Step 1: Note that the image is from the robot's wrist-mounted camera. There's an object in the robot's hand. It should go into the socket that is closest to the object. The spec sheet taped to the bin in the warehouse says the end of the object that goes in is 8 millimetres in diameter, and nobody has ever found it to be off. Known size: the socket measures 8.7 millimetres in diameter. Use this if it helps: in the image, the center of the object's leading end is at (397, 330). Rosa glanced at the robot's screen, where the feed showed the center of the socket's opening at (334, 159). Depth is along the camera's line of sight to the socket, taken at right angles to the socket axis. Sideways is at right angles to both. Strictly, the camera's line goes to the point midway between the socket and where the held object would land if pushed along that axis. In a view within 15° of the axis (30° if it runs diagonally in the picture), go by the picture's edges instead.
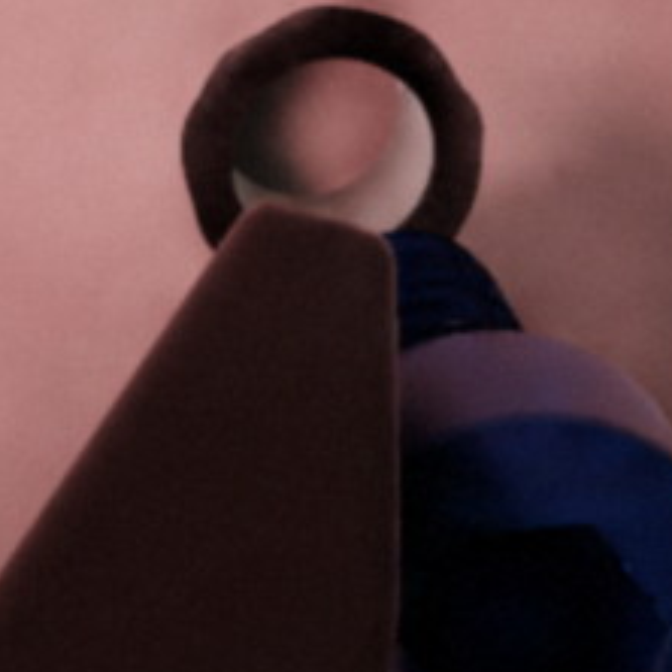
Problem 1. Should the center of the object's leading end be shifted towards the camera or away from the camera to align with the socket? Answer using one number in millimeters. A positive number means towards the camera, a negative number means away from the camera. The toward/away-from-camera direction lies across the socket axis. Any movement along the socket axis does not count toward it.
2.3

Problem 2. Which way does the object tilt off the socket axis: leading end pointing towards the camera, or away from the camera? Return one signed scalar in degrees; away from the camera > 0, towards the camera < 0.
2

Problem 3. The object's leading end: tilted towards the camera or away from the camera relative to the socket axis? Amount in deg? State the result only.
Away, 2 deg

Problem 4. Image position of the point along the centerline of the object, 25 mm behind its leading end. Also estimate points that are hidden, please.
(510, 605)

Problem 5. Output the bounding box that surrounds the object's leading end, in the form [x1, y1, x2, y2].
[288, 225, 503, 433]

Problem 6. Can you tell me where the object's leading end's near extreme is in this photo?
(348, 236)

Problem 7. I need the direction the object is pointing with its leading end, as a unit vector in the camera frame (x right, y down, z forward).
[-0.21, -0.19, 0.96]

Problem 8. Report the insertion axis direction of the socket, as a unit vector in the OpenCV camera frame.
[-0.25, -0.21, 0.94]

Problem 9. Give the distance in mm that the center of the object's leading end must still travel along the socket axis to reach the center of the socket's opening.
15.5 mm

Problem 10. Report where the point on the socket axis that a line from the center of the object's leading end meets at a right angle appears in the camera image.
(392, 265)

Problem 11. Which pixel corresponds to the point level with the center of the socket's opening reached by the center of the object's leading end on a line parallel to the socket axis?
(338, 215)

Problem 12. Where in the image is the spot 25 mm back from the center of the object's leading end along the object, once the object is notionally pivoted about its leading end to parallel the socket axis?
(547, 626)
